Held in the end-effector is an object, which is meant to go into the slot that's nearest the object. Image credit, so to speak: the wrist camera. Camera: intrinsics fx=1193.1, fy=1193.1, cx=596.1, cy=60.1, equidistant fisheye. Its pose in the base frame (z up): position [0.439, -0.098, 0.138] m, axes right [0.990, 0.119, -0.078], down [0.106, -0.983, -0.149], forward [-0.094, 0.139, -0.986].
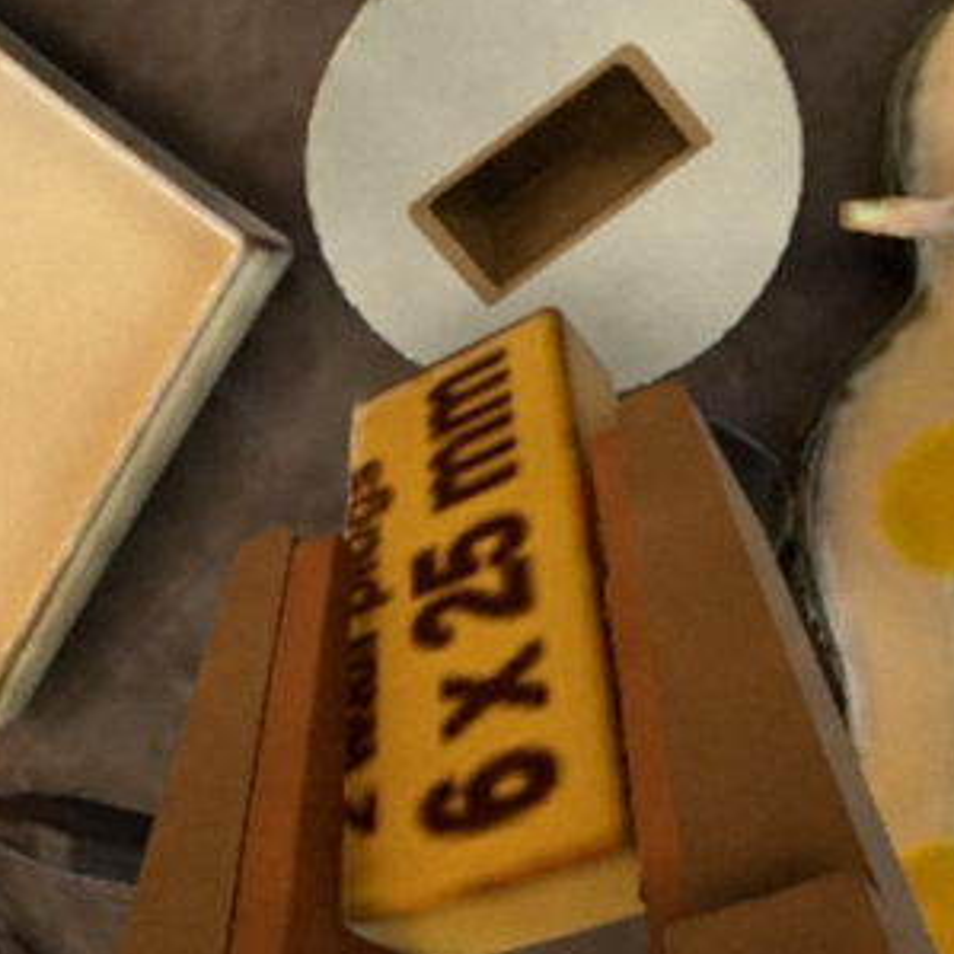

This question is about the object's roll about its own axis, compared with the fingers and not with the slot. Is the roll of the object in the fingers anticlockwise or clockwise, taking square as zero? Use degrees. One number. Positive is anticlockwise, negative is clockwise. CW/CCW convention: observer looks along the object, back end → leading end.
+6
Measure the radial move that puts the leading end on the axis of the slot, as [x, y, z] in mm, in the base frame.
[5.3, 12.9, 2.7]
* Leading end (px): (479, 379)
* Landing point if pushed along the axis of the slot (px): (477, 329)
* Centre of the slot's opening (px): (559, 175)
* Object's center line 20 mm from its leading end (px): (487, 592)
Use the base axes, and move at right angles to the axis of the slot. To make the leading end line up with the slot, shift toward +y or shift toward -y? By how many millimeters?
13 mm +y
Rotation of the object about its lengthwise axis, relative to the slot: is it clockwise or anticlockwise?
Clockwise
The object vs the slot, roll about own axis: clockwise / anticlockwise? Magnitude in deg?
5 degrees clockwise
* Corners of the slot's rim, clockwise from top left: (424, 205), (624, 53), (693, 145), (496, 292)
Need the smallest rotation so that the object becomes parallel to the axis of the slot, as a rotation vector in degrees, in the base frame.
[-15, -2, 3]
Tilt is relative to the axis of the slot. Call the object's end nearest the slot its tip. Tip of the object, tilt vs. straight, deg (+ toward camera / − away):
15°
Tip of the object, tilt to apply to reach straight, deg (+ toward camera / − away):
-15°
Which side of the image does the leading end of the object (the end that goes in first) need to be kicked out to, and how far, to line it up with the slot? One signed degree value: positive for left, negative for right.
2°
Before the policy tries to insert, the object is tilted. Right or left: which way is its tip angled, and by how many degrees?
Right, 2 degrees
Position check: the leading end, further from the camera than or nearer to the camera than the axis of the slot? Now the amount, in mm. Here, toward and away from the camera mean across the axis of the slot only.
12 mm further
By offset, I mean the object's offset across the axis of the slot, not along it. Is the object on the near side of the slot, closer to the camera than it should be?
No
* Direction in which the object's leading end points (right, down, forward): [-0.10, -0.42, 0.90]
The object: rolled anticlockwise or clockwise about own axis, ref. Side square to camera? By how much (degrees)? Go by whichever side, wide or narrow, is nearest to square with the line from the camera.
32 degrees anticlockwise
